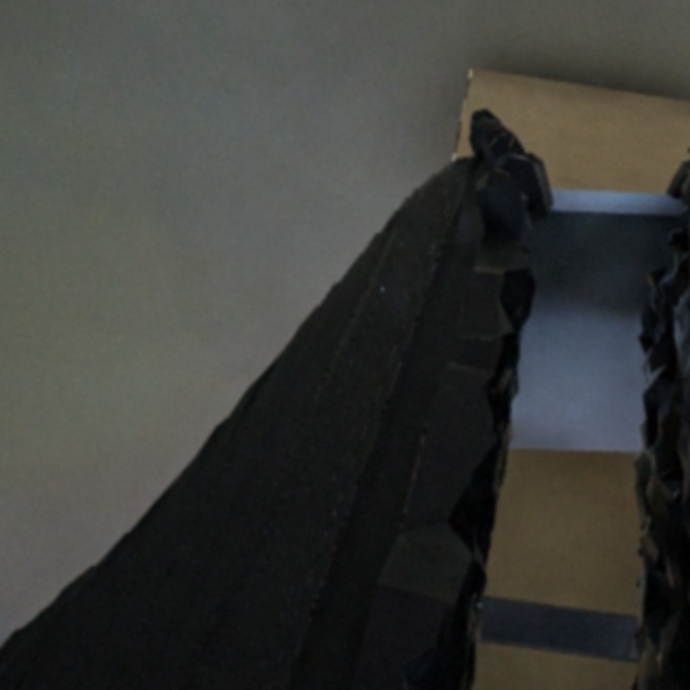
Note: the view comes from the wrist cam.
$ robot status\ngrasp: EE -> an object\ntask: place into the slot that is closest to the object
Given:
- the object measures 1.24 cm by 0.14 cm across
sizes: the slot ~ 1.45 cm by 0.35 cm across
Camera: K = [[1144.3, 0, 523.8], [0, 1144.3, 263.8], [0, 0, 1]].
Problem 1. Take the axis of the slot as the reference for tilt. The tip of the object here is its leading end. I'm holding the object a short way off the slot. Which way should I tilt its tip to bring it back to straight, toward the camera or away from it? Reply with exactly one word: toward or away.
toward

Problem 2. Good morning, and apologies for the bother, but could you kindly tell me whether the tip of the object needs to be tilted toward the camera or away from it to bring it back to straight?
Toward

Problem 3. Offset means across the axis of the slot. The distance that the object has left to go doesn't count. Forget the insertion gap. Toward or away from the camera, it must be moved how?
Toward the camera

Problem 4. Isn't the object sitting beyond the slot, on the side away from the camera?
Yes

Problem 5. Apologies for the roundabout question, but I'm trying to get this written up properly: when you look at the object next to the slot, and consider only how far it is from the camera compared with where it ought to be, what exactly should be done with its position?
Move it closer to the camera

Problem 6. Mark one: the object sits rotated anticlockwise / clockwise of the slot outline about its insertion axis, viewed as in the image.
anticlockwise

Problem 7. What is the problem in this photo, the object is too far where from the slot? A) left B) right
A

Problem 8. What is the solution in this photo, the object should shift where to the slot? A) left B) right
B
